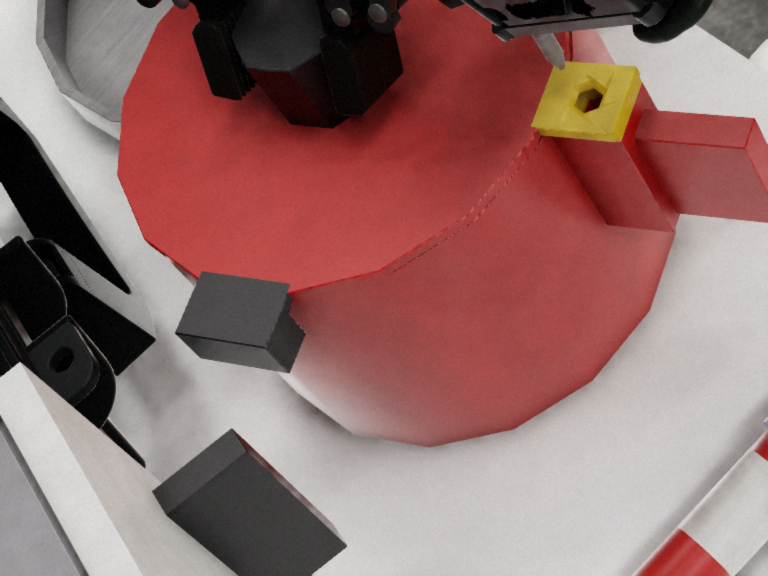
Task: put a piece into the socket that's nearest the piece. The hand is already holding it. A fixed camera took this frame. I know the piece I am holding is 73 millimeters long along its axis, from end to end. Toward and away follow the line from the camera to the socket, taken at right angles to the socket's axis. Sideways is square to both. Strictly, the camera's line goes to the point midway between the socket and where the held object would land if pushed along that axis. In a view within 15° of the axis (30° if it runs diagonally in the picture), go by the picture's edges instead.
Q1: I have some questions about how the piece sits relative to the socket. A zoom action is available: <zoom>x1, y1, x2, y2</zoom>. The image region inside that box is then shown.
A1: <zoom>520, 20, 640, 140</zoom>
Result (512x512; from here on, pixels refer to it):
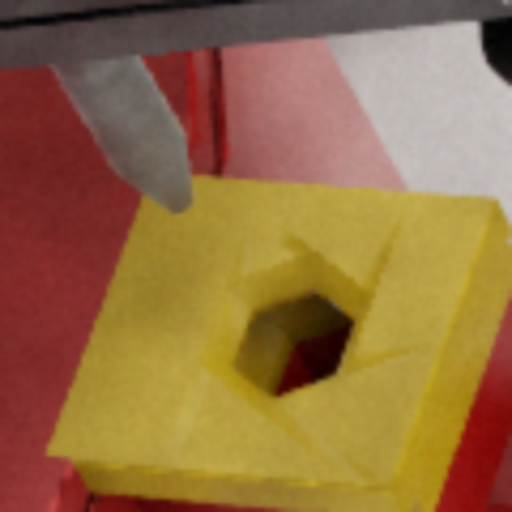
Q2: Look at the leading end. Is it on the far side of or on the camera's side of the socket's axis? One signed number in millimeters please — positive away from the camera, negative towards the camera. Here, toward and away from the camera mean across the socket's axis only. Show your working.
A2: Leading end at (181, 204), socket at (285, 329)
Gap along the axis ≈ 8.5 mm
Pushed straight in, it lands at (237, 298)
Its miss has a component of 51.8 px away from the camera
Scale that way ≈ 14.96 px/mm
Offset = 51.8 / 14.96 = 3.5 mm
Answer: 3.5
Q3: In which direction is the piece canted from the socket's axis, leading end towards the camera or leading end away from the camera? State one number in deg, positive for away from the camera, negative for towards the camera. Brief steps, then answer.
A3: Leading end at (181, 204)
10 mm back along its center line: (113, 91)
If it were straight, that would be at (113, 90)
The difference has a component of 1.1 px towards the camera
At about 15.03 px/mm, that's 1.1 / 15.03 = 0.1 mm
Its top leans asin(0.1 / 10) = 1° that way, so its leading end points away from the camera
Answer: 1
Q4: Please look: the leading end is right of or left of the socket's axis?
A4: left
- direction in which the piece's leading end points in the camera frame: [0.40, 0.48, 0.78]
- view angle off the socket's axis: 40°
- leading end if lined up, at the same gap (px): (229, 236)
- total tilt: 0°
